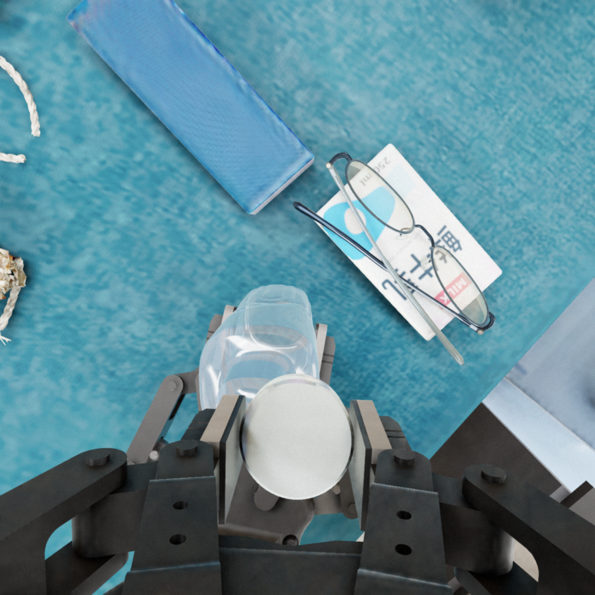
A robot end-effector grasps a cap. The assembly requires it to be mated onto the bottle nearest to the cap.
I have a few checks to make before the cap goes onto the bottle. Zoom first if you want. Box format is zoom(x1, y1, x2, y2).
zoom(130, 250, 420, 540)
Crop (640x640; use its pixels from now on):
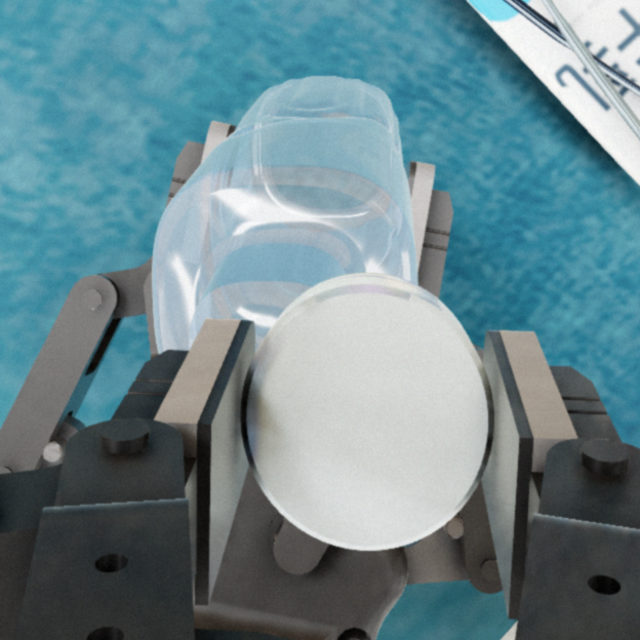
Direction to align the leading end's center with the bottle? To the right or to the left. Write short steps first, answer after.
Leading end at [368, 389], bottle at [267, 360]
Gap along the axis ≈ 11.1 mm
Pushed straight on, it lands at [369, 360]
Its miss has a component of 100.3 px to the right
Scale that way ≈ 6.31 px/mm
Offset = 100.3 / 6.31 = 15.9 mm
Answer: Left
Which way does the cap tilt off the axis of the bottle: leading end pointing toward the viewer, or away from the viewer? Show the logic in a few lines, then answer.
If it were straight, the cap would be seen about 24° from end-on
It's seen about 12° from end-on
Its tail end leans 24 - 12 = 12° toward the viewer, so its leading end points away from the viewer
Answer: Away
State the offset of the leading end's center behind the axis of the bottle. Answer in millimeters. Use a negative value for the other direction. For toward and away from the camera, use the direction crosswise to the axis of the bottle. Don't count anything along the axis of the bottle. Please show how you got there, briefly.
Leading end at [368, 389], bottle at [267, 360]
Gap along the axis ≈ 11.1 mm
Pushed straight on, it lands at [369, 360]
Its miss has a component of 15.7 px toward the viewer
Scale that way ≈ 5.99 px/mm
Offset = 15.7 / 5.99 = 2.6 mm
Answer: -2.6
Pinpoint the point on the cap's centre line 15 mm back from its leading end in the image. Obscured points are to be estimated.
[368, 413]
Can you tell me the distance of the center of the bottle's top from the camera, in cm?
17.4 cm
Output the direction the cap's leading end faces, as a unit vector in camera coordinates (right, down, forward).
[0.00, 0.06, 1.00]
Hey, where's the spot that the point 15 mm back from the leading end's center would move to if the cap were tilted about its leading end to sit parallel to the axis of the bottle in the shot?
[366, 437]
